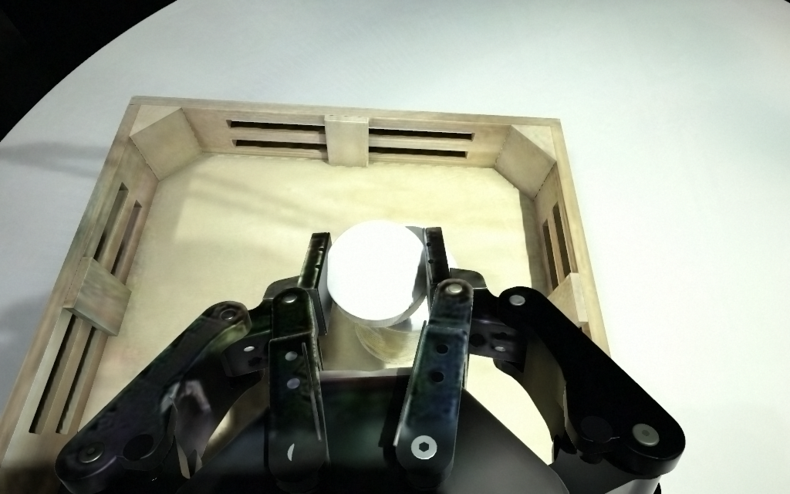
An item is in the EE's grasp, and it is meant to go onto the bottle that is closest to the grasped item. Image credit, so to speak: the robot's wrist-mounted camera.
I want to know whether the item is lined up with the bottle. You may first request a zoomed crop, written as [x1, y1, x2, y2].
[210, 180, 460, 430]
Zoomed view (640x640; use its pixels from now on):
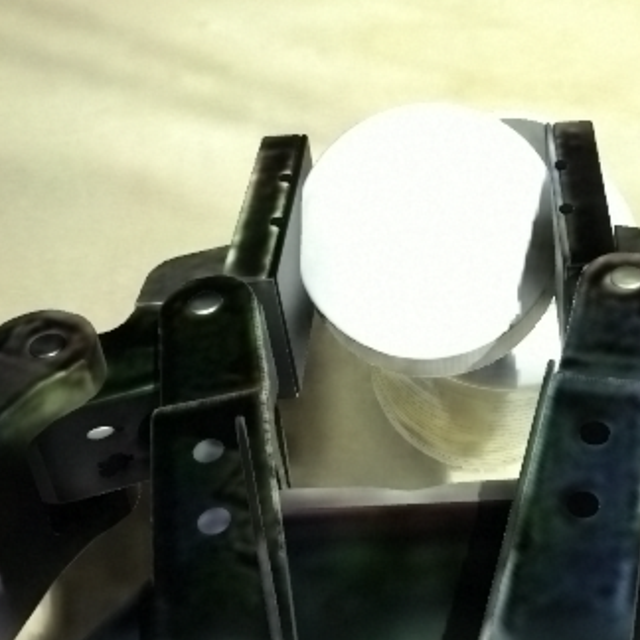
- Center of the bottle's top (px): (516, 190)
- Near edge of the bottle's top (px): (506, 279)
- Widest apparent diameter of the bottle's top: 194 px
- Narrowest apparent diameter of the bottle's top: 168 px
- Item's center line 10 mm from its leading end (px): (427, 227)
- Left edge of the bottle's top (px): (420, 178)
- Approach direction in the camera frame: [-0.06, 0.48, 0.88]
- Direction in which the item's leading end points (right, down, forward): [0.05, 0.37, 0.93]
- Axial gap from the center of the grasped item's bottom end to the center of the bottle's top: 22.2 mm
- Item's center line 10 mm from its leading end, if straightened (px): (434, 220)
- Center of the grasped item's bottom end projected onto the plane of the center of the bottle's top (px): (429, 302)
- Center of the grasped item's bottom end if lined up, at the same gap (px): (528, 128)
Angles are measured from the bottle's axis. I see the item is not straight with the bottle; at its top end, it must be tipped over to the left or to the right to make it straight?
It must be tipped to the right.
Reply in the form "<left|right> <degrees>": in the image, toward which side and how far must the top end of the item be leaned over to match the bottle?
right 5
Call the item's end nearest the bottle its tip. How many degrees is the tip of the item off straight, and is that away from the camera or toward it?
7°, away from the camera
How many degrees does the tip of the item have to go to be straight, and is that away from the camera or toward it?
7°, toward the camera
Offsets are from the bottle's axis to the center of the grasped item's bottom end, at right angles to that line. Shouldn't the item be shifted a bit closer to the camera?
No
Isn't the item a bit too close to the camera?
Yes
